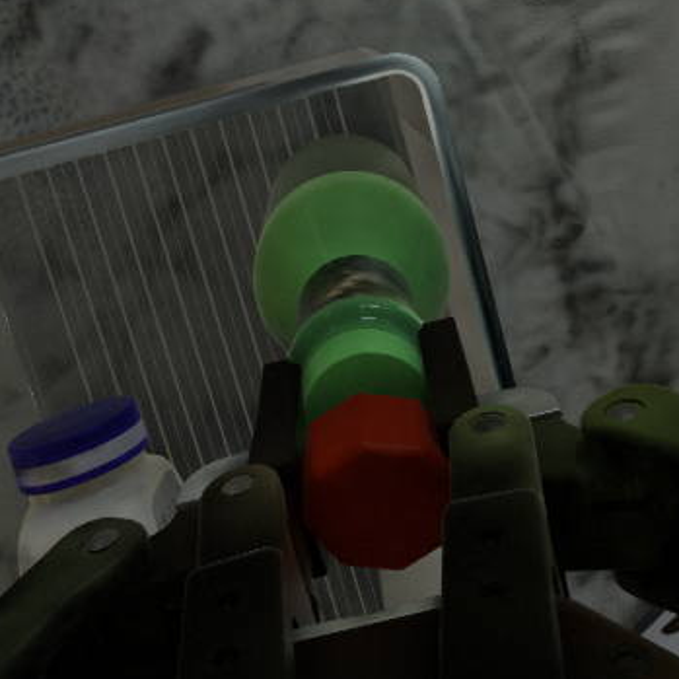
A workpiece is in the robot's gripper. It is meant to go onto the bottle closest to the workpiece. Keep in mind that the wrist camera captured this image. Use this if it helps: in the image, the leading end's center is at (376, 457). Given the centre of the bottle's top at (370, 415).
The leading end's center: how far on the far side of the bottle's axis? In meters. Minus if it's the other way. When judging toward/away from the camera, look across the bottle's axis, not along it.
0.0044

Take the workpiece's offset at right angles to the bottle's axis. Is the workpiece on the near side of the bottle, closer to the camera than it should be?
No

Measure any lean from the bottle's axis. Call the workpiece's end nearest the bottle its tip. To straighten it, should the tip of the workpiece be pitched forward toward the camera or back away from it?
The tip should be pitched back away from the camera.

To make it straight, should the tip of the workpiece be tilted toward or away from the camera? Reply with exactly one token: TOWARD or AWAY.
AWAY

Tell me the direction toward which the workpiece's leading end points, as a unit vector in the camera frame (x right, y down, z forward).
[-0.08, -0.35, 0.93]

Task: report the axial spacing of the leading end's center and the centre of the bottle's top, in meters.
0.0064 m

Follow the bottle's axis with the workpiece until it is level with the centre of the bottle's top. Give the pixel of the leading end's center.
(374, 440)

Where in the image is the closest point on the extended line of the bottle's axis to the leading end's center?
(372, 431)

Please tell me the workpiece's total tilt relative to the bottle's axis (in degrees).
12°
